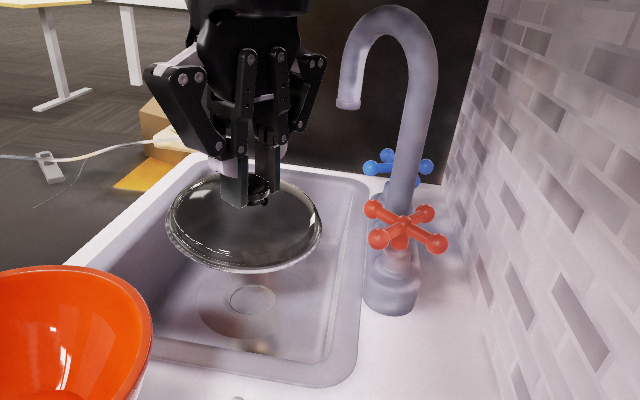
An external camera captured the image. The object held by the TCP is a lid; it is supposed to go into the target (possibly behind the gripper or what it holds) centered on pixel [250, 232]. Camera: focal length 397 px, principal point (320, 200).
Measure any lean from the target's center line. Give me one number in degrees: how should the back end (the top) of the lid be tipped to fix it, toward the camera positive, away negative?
-4.7°

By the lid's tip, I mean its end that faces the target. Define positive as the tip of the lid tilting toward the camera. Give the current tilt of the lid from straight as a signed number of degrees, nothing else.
-4.7

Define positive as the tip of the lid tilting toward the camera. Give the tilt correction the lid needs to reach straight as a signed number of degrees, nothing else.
4.7

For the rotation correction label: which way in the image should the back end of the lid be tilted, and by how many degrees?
Left, 4.3°

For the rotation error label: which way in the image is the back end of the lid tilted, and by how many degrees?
Right, 4.3°

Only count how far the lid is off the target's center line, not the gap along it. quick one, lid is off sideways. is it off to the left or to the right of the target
to the left

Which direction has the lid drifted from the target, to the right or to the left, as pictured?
It has drifted to the left.
